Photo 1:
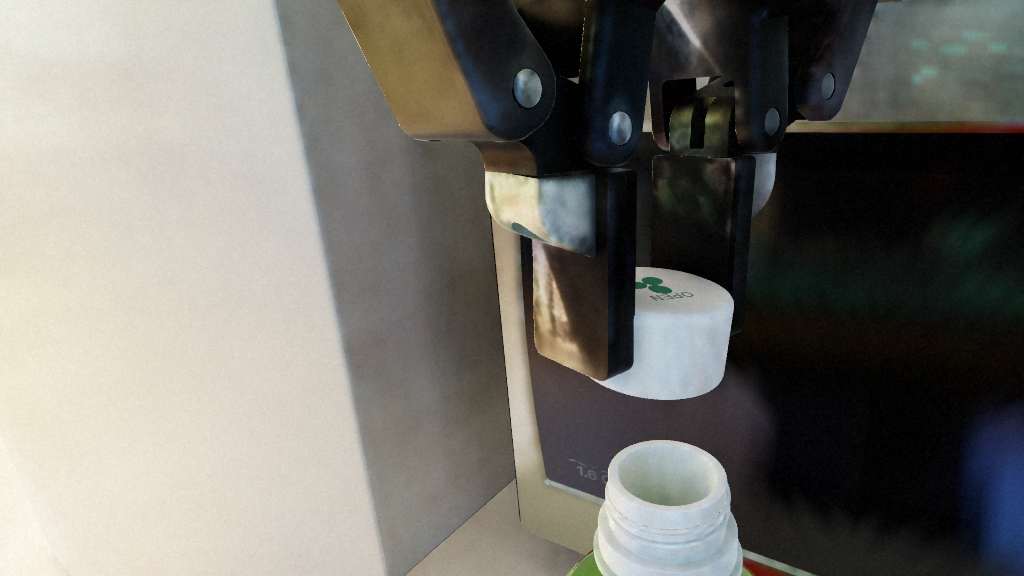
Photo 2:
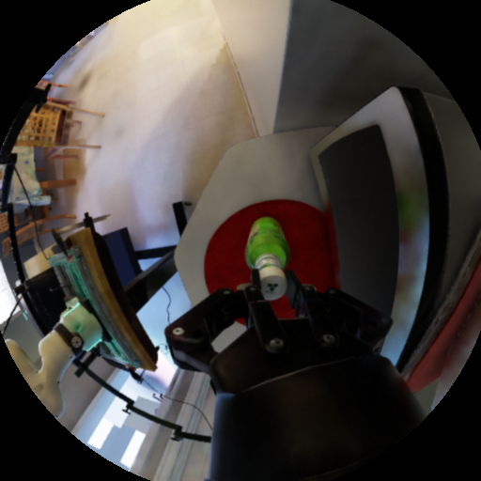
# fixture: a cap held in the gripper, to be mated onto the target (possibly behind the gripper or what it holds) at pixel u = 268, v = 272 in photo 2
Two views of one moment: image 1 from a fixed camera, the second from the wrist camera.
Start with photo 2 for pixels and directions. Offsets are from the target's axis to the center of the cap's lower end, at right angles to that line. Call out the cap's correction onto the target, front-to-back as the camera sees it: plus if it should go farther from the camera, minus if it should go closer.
+5 mm
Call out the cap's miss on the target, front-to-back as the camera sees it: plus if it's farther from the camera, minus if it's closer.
-5 mm
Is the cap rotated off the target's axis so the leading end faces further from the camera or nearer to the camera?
nearer
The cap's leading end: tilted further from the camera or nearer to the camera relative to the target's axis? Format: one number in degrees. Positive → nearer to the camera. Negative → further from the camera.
4
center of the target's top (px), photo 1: (666, 472)
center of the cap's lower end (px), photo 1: (648, 366)
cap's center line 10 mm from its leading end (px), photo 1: (653, 322)
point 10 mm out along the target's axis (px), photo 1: (666, 433)
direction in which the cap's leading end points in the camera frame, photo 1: [-0.03, 0.94, 0.34]
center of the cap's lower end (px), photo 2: (270, 278)
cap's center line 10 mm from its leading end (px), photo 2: (271, 284)
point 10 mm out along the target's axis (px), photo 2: (268, 277)
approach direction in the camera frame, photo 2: [0.12, -0.29, 0.95]
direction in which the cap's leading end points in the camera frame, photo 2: [0.02, -0.34, 0.94]
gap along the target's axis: 23 mm
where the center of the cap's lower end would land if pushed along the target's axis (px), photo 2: (269, 268)
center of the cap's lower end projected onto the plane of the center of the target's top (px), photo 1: (648, 460)
